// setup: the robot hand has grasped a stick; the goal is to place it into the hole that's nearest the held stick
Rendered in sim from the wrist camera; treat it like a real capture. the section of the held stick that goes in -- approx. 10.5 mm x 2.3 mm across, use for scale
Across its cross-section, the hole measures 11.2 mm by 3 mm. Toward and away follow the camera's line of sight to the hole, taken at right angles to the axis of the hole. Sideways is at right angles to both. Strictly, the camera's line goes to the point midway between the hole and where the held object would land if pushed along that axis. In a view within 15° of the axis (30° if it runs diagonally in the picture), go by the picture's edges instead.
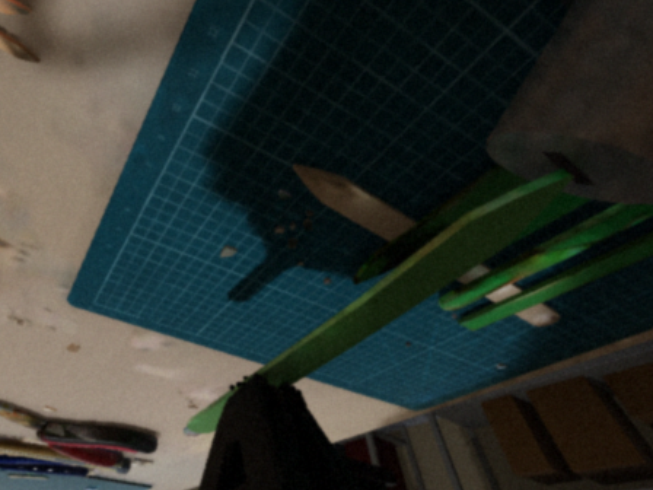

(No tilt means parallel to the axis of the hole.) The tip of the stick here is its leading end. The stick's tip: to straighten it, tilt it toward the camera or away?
Away, by 15°.
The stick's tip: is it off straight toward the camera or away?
Toward, by 15°.
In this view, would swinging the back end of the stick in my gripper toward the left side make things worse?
Yes
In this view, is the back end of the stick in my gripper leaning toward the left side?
Yes
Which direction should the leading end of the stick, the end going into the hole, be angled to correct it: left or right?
left
